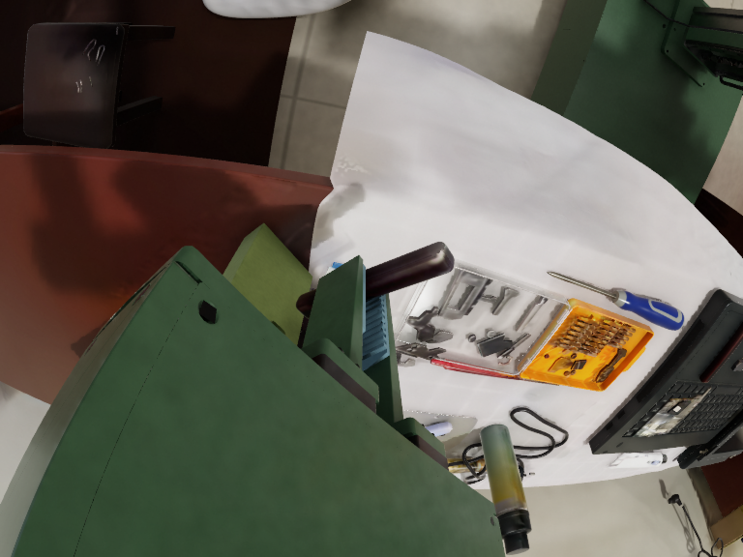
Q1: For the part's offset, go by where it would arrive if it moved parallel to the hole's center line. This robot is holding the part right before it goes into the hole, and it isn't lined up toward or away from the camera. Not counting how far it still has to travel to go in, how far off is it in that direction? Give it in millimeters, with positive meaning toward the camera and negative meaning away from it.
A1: -7.4 mm
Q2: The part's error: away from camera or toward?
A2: Away from the camera.
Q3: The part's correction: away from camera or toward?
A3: Toward the camera.
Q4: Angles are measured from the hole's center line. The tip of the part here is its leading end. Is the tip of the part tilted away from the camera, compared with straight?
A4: Yes
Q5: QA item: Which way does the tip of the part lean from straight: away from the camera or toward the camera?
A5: The tip leans 14° away from the camera.
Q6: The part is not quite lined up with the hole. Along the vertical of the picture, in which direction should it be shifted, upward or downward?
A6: Downward
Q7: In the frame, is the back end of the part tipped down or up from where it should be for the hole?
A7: down
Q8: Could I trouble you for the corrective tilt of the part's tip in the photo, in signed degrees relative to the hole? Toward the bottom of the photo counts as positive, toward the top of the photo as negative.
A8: +8°
